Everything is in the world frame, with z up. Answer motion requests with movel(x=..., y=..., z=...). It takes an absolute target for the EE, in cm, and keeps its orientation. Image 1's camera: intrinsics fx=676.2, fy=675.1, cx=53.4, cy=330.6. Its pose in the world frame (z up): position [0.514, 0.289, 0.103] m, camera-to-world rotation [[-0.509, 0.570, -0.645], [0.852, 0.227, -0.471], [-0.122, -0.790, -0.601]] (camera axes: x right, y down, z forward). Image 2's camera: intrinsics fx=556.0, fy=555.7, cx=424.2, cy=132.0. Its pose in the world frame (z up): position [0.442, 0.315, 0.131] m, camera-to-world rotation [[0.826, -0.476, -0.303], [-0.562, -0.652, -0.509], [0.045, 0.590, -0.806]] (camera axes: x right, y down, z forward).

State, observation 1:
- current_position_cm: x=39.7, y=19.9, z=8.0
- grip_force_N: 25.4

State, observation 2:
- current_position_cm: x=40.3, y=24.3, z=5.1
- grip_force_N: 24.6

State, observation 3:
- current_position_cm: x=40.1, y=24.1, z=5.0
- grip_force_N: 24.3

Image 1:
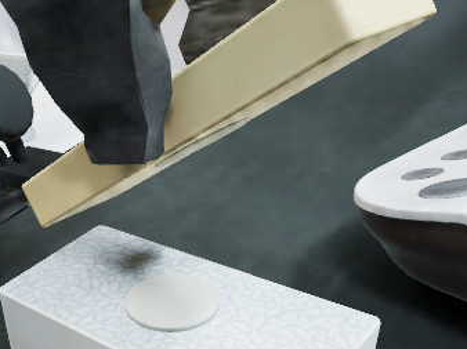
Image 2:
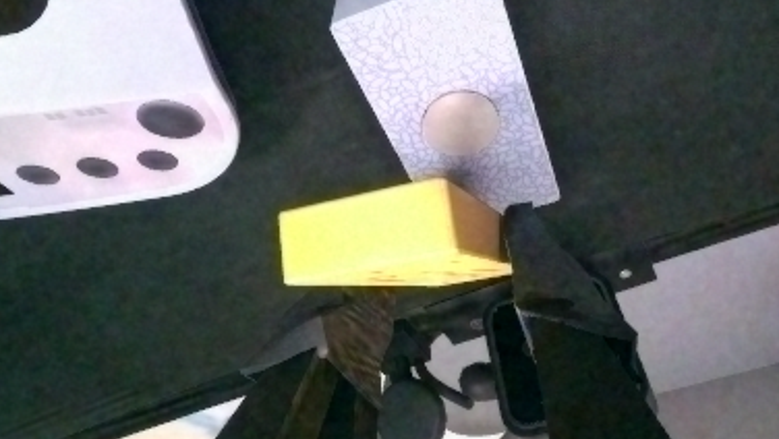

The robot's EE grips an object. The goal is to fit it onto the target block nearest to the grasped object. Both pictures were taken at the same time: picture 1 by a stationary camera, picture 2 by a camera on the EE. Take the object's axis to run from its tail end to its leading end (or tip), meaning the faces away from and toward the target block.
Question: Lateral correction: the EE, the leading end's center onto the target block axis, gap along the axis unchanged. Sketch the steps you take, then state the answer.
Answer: Now at x=40.1, y=24.1, z=5.0
Move by x=0.7, y=-0.3, z=0.0
x: 40.1 + 0.7 = 40.8
y: 24.1 - 0.3 = 23.8
z: 5.0 + 0.0 = 5.0
Final answer: movel(x=40.8, y=23.8, z=5.0)
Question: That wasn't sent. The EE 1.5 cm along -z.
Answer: movel(x=40.1, y=24.1, z=3.5)
